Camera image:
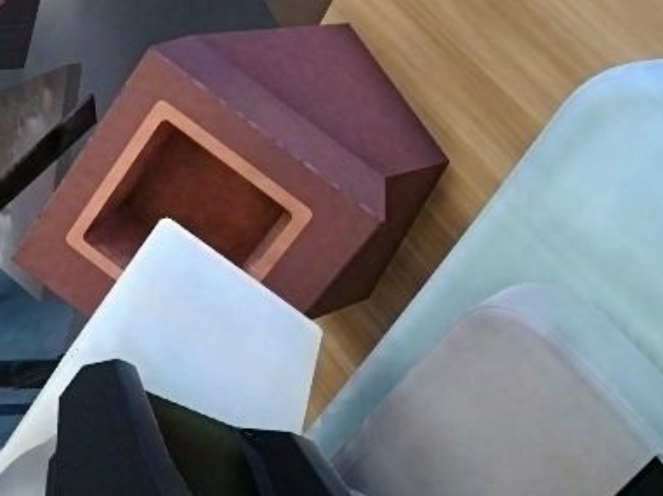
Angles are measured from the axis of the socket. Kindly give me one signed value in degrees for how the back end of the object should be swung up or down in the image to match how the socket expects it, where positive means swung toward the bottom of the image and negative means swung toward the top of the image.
+5°

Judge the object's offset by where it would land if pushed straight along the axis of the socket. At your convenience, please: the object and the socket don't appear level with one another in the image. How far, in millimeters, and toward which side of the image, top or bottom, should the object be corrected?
Toward the top, 10.5 mm

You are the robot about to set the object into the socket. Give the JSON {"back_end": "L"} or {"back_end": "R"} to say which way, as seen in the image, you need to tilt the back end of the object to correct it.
{"back_end": "L"}

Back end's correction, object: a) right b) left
b

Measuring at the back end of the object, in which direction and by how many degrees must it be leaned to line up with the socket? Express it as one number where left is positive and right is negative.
+4°

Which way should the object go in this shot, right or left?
It should go left.
